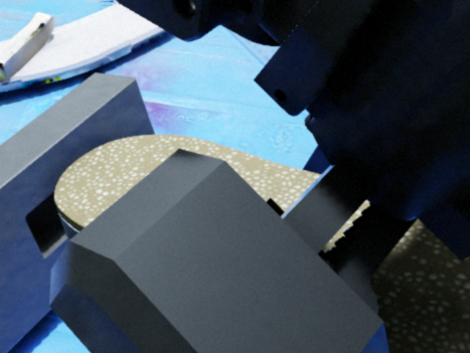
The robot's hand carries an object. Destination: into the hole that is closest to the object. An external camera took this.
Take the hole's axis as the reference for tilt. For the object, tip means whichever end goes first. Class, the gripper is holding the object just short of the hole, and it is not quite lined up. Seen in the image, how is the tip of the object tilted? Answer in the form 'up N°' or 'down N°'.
up 7.2°
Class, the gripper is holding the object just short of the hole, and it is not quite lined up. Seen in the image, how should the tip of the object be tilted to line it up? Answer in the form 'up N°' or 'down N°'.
down 7.2°
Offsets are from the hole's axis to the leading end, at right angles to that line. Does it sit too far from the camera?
No.
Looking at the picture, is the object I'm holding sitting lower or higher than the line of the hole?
higher
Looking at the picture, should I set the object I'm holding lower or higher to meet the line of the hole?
lower
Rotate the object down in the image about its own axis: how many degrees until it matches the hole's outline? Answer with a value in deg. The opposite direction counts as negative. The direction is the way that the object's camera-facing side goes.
1.5
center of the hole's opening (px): (81, 197)
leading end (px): (84, 172)
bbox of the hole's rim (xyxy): [24, 138, 131, 259]
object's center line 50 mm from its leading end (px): (168, 212)
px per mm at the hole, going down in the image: 2.3
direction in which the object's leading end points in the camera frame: [-0.68, -0.26, 0.69]
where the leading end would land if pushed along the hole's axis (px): (82, 172)
